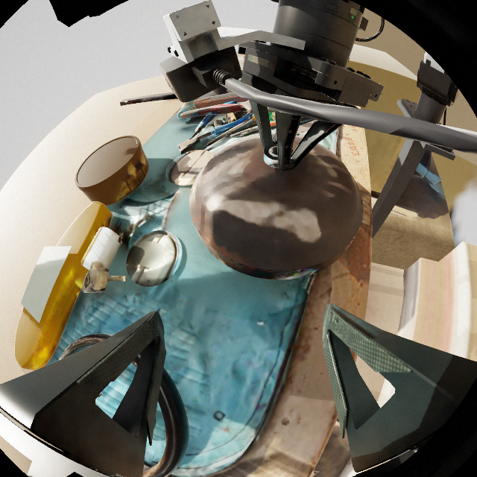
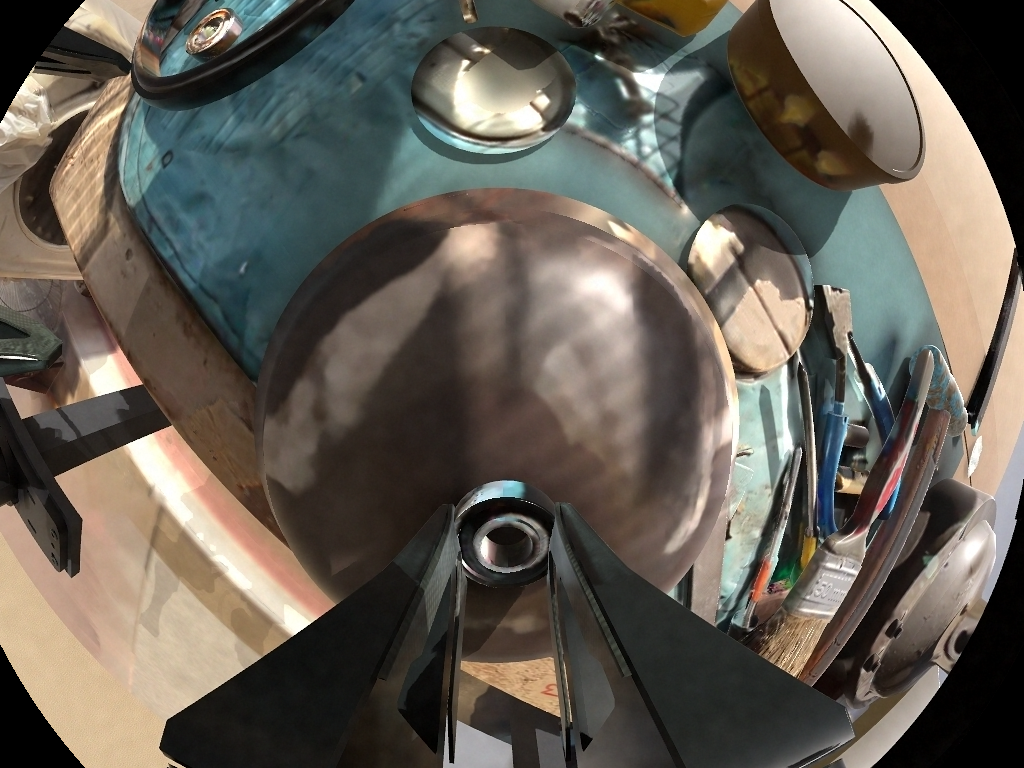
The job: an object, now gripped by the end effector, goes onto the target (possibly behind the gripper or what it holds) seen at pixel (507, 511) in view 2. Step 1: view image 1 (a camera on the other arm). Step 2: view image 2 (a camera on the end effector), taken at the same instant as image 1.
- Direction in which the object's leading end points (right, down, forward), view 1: [0.05, 0.53, 0.85]
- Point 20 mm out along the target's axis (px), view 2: [510, 552]
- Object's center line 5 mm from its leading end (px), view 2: [506, 537]
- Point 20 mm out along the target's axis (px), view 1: [277, 147]
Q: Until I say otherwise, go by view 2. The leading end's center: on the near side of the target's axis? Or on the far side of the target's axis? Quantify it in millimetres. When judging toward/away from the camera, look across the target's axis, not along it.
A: Far side, 1.1 mm
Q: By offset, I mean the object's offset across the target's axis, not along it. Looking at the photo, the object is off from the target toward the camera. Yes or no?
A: No
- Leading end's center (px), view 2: [506, 526]
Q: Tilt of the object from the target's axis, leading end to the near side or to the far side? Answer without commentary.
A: Near side
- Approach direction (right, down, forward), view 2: [-0.05, -0.17, 0.98]
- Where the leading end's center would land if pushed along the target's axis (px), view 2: [505, 515]
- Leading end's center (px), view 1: [278, 159]
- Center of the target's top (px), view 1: [276, 164]
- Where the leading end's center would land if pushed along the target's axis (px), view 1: [278, 164]
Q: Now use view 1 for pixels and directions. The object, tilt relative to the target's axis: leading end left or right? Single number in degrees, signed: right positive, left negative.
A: -4
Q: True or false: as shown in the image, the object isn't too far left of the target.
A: True
